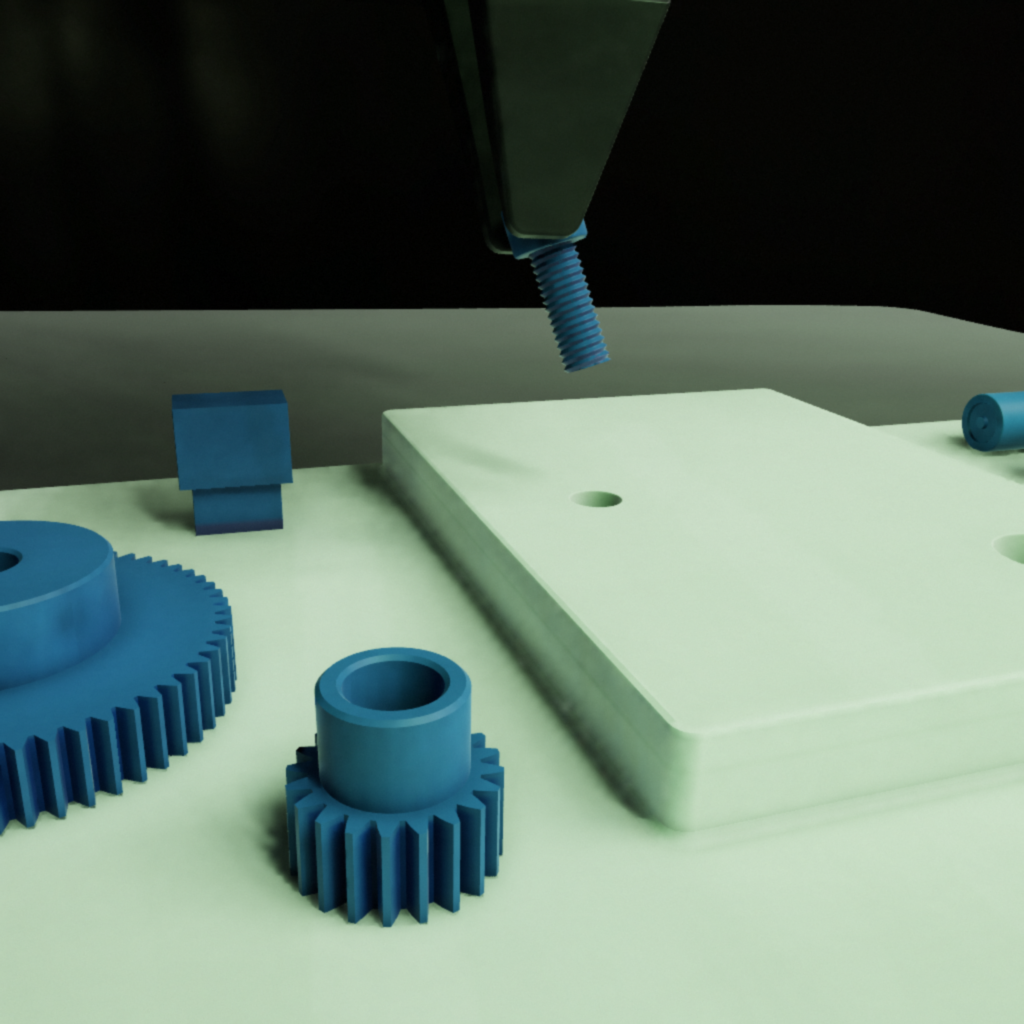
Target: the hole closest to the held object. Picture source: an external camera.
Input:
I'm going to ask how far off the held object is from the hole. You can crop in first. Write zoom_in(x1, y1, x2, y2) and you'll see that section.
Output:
zoom_in(350, 180, 780, 610)
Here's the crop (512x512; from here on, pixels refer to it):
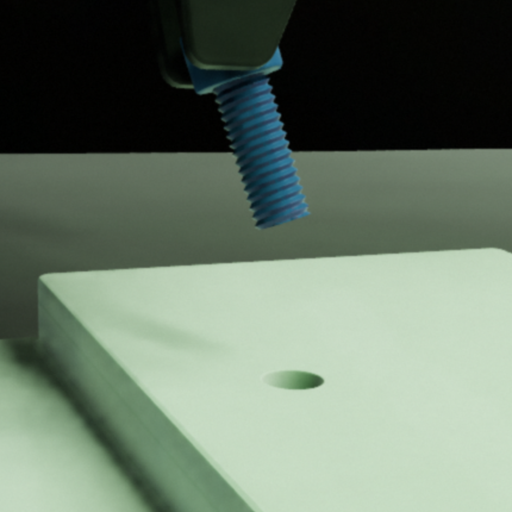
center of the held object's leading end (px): (283, 222)
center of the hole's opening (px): (292, 378)
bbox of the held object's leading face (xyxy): [255, 213, 311, 231]
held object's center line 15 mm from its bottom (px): (252, 118)
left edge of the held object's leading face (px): (255, 231)
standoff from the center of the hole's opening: 24 mm
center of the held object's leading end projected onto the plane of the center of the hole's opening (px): (276, 381)

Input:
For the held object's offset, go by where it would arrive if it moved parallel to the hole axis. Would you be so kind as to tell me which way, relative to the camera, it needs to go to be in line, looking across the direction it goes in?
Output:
Away from the camera

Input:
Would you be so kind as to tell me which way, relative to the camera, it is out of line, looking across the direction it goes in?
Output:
Toward the camera

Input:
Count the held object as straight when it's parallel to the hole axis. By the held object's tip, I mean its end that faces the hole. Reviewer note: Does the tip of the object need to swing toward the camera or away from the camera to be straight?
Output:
The tip needs to swing 8° away from the camera.

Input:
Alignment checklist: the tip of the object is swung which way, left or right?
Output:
right

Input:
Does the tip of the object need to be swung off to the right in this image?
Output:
No.
